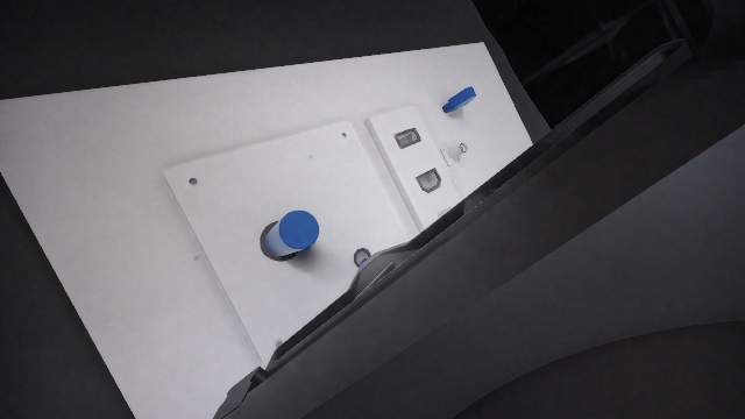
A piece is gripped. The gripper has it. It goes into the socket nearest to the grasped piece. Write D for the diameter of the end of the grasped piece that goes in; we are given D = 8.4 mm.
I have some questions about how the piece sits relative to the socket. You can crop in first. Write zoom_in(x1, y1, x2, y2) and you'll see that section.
zoom_in(300, 200, 420, 320)
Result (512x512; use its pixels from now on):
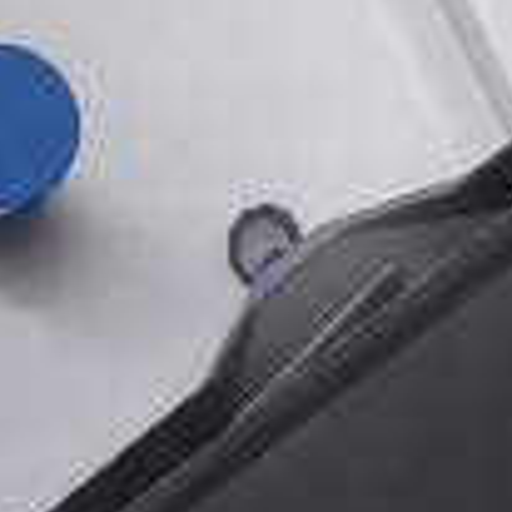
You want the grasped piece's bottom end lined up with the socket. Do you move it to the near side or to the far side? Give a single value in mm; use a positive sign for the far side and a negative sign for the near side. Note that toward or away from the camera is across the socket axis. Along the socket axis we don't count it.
0.6
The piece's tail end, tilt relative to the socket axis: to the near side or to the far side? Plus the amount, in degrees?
Unclear from this view: probably between 26° to the near side and 19° to the far side. A closer look or another angle would help.
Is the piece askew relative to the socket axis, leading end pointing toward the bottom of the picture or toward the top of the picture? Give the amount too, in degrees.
Can't tell exactly from this view: probably between 30° up and 15° down. A closer look or another angle would help.
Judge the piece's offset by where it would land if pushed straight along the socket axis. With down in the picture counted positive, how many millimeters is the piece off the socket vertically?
4.1 mm
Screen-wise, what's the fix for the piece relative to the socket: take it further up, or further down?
Take it further up on the screen.
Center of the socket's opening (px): (266, 249)
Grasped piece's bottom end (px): (281, 277)
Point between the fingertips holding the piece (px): (335, 288)
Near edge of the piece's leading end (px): (252, 278)
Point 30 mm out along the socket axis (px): (376, 236)
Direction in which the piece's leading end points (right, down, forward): [-0.32, 0.03, 0.95]
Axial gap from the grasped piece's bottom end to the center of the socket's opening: 5.1 mm
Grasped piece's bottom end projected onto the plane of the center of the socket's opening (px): (265, 278)
